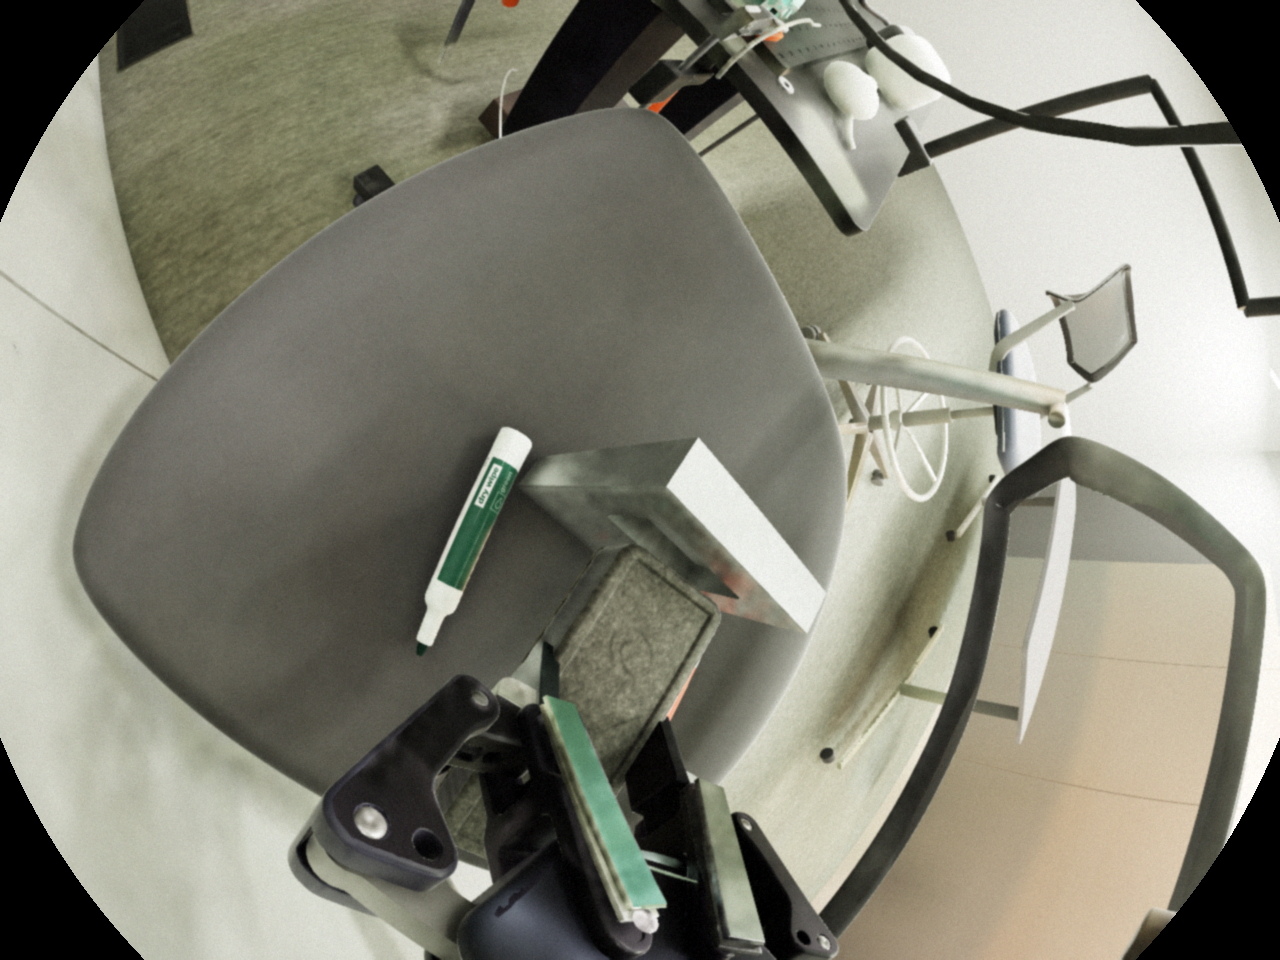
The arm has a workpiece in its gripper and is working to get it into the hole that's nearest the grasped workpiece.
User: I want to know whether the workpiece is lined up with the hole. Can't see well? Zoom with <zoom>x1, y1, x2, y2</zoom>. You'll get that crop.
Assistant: <zoom>540, 510, 820, 790</zoom>
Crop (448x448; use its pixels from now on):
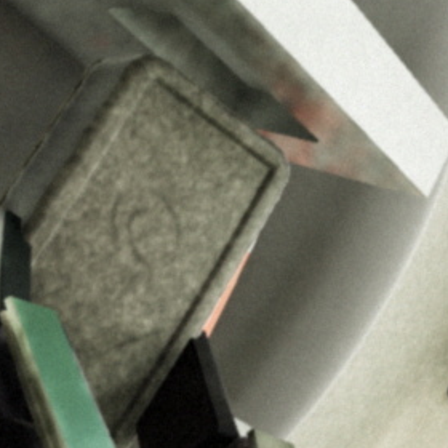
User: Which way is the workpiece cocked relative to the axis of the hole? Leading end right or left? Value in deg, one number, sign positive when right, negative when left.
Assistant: -1
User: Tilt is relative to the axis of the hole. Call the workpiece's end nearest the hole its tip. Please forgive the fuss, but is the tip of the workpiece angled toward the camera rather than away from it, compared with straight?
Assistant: No
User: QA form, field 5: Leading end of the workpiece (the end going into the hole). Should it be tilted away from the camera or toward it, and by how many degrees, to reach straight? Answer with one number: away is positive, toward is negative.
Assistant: -2°
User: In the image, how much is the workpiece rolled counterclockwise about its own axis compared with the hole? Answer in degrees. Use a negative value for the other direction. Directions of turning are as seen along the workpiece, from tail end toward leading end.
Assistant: +11
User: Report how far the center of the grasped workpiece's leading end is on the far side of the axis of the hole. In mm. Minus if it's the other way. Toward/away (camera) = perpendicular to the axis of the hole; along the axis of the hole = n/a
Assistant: -1.5
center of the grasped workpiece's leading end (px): (196, 103)
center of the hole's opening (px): (213, 76)
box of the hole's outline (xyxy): [102, 5, 324, 145]
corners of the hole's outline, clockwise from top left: (102, 5), (188, 14), (324, 145), (232, 122)
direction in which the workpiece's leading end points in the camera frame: [0.51, -0.77, 0.39]
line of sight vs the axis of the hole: 74 degrees
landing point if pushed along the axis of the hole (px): (214, 75)
